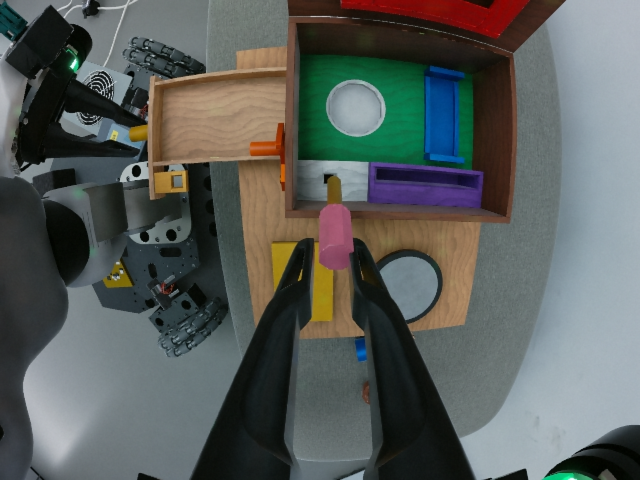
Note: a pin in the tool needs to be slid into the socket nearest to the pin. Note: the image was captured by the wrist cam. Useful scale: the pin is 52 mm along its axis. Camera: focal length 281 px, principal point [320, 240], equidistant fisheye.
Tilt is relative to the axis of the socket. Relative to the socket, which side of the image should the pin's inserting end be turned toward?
Left
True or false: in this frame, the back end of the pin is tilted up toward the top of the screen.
False
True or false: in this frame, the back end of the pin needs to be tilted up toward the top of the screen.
True
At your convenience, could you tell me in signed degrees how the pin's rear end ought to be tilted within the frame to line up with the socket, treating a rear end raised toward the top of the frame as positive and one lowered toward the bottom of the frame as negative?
+25.1°
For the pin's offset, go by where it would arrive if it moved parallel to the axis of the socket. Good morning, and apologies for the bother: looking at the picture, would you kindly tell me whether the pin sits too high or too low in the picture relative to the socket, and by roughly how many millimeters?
Too high, by 3.1 mm
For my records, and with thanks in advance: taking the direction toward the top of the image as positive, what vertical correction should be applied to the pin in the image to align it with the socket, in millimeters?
-3.1 mm
